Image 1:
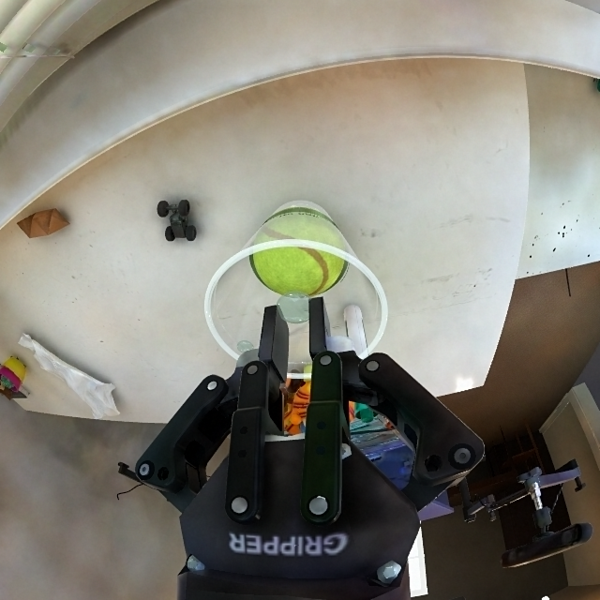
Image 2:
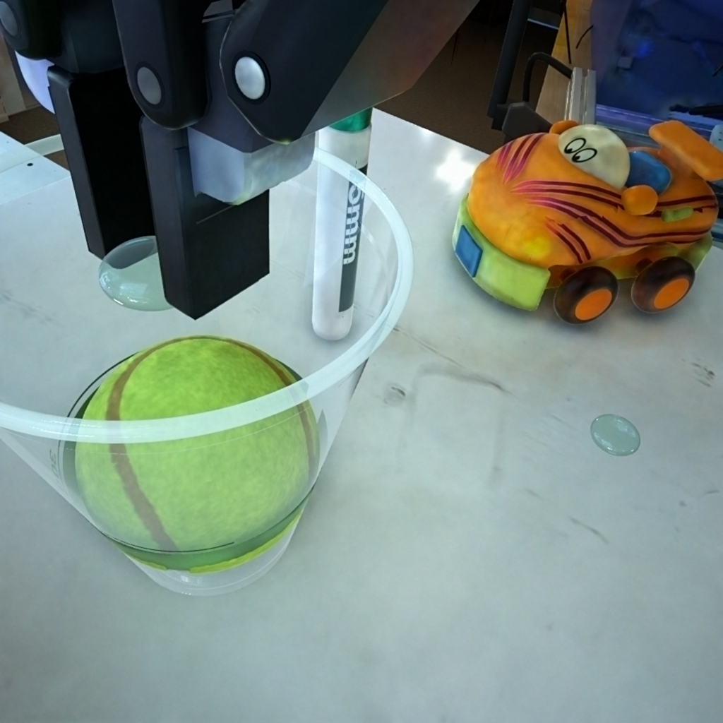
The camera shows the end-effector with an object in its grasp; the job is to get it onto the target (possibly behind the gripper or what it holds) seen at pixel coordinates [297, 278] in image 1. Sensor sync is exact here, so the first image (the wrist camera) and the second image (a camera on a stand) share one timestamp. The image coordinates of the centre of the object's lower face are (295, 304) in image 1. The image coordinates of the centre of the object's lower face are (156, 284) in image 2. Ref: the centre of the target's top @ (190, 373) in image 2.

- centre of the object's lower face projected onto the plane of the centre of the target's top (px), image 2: (175, 379)

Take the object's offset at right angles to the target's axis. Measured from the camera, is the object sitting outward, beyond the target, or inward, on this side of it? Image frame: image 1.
Inward

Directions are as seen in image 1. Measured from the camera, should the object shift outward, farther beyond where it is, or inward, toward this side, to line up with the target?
Outward
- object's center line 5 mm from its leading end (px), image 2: (153, 264)

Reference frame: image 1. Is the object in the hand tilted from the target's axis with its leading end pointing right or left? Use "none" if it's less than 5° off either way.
none
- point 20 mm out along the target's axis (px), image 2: (180, 310)
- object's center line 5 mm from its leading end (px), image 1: (295, 310)
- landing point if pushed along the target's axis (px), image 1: (297, 273)
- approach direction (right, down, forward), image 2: [-0.09, 0.69, 0.72]
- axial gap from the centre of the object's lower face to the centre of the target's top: 28.9 mm
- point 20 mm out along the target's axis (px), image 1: (296, 299)

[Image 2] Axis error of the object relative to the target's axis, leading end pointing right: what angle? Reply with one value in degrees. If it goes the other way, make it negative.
-1
